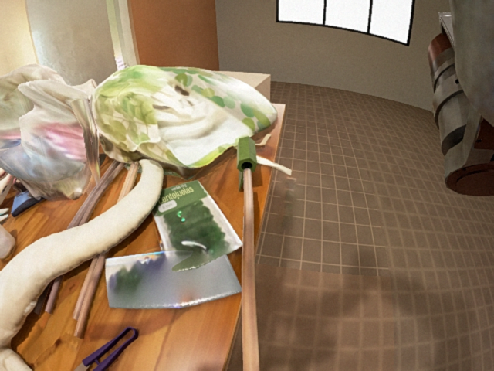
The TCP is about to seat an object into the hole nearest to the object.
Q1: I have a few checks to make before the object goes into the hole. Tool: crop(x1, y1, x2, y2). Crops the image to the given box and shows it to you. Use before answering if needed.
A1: crop(190, 100, 290, 200)
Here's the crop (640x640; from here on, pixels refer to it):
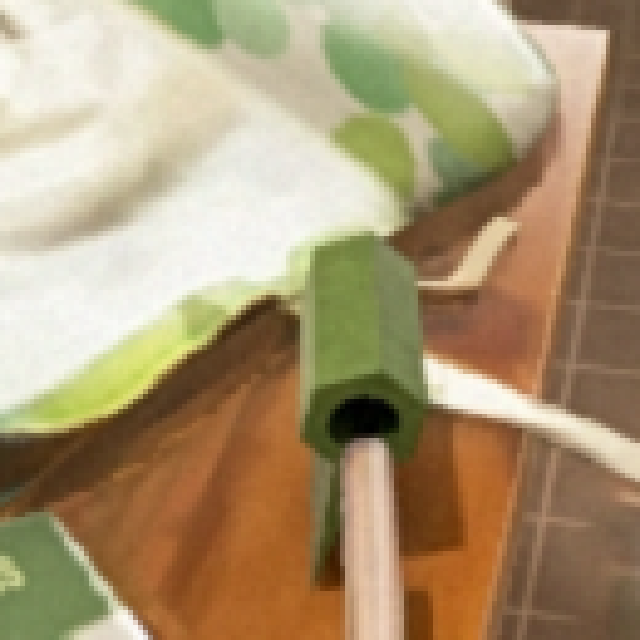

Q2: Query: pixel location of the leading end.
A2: x=366, y=457

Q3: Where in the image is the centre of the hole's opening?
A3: x=364, y=424

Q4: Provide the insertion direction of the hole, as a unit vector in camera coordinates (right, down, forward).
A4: [-0.03, -0.68, 0.74]

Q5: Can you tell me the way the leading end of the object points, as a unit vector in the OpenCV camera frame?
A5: [-0.02, -0.59, 0.81]

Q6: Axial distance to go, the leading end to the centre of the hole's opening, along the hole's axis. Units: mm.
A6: 13.5 mm

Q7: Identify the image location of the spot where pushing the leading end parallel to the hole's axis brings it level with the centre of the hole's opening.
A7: x=364, y=412

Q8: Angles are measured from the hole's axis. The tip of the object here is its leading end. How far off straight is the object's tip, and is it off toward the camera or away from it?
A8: 6°, away from the camera

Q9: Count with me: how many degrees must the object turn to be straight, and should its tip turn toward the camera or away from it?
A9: 6 degrees, toward the camera.

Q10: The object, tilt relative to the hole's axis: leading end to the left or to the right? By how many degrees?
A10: 0°

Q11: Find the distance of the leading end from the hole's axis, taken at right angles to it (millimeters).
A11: 2.9 mm
